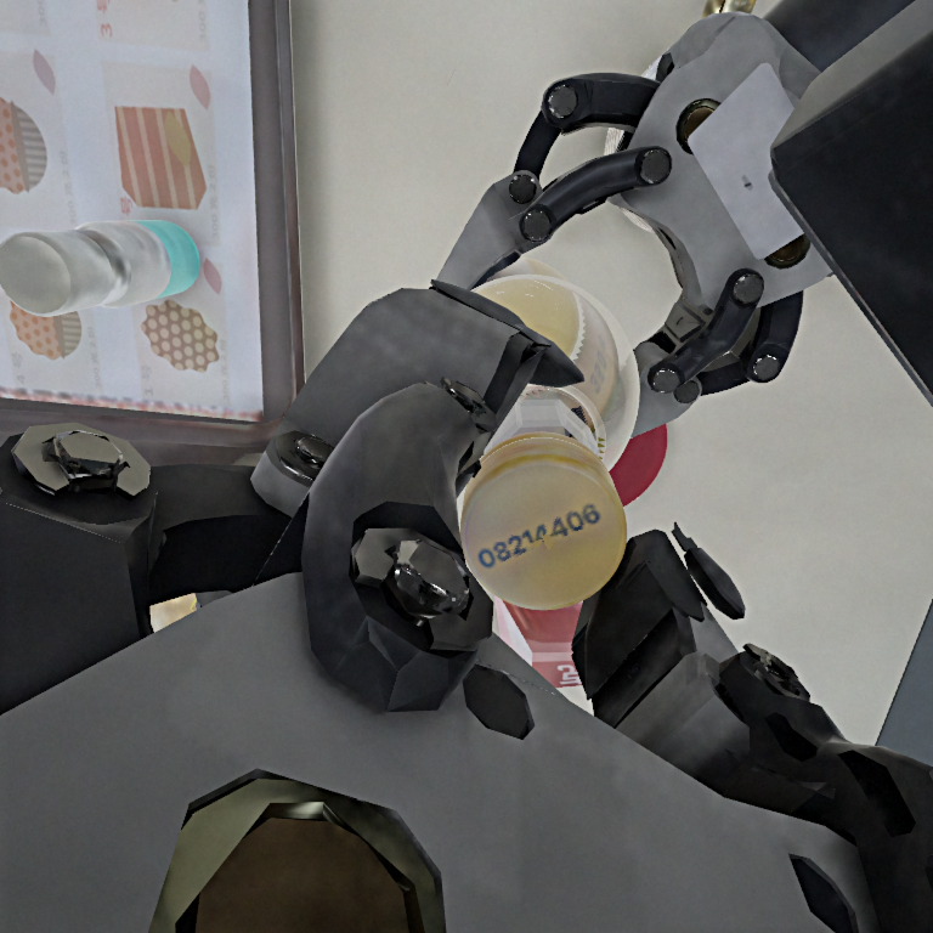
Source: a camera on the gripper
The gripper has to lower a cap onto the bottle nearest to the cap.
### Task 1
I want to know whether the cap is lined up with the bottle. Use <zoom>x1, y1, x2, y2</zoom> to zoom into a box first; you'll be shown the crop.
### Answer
<zoom>430, 340, 690, 600</zoom>
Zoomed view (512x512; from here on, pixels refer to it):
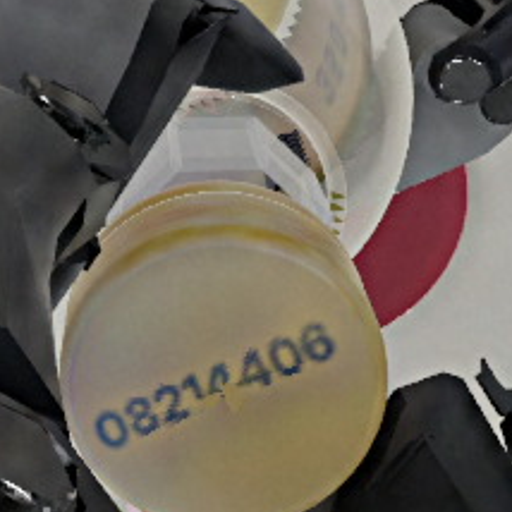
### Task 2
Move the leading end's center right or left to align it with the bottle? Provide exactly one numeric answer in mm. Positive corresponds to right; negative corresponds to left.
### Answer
+1.5
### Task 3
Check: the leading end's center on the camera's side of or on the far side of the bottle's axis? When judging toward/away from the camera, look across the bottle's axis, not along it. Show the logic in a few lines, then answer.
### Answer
Leading end at (215, 322), bottle at (220, 262)
Gap along the axis ≈ 3.2 mm
Pushed straight on, it lands at (212, 309)
Its miss has a component of 44.6 px away from the camera
Scale that way ≈ 9.14 px/mm
Offset = 44.6 / 9.14 = 4.9 mm
So: Far side
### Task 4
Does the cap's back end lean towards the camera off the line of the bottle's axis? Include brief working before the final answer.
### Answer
If it were straight, the cap would be seen about 25° from end-on
It's seen about 20° from end-on
Its back end leans 25 - 20 = 5° towards the camera, so its leading end points away from the camera
So: Yes
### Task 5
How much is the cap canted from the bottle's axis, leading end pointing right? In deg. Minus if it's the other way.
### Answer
+1
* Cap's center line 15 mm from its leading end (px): (221, 381)
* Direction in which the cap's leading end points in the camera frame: [0.07, -0.28, 0.96]
